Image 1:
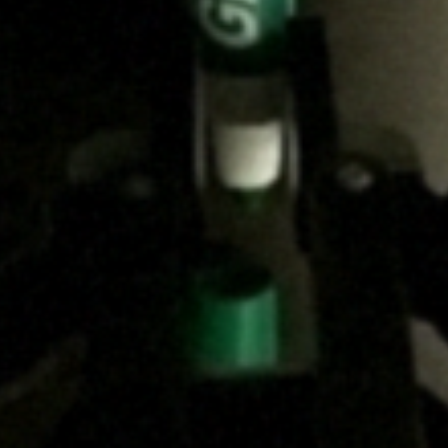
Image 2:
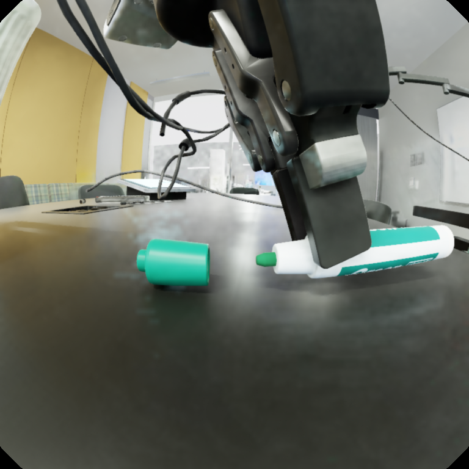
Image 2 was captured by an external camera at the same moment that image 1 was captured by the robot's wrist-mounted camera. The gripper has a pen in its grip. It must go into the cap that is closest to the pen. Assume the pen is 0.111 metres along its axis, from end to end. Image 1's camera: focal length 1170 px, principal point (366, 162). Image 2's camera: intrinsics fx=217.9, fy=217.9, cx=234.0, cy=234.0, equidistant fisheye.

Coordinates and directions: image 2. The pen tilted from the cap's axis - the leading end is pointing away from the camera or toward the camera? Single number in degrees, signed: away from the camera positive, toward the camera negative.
-0.1

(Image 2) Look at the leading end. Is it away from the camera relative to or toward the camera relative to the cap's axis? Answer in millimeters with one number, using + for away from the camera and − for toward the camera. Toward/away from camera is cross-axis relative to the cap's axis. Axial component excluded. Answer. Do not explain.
-4.1

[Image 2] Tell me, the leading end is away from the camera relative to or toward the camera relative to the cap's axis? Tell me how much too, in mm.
4.1 mm toward

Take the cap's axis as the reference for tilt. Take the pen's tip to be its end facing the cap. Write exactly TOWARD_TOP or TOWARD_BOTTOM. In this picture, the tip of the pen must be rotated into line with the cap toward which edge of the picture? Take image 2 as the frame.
TOWARD_TOP

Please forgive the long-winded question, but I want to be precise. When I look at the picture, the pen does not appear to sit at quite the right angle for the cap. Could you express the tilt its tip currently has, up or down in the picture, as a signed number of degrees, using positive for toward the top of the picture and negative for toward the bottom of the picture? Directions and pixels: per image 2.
-4.7°
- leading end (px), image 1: (249, 207)
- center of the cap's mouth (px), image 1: (232, 280)
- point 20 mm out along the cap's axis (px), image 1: (230, 188)
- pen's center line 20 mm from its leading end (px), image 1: (245, 111)
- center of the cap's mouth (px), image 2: (208, 264)
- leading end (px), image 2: (256, 260)
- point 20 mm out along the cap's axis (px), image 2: (261, 266)
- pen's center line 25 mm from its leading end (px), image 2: (319, 255)
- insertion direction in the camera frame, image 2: [-1.00, -0.03, -0.04]
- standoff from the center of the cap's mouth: 17.4 mm
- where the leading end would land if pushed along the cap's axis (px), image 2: (207, 258)
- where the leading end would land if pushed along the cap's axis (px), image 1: (250, 287)

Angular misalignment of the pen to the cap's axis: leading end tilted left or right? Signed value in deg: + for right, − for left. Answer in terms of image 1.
1.2
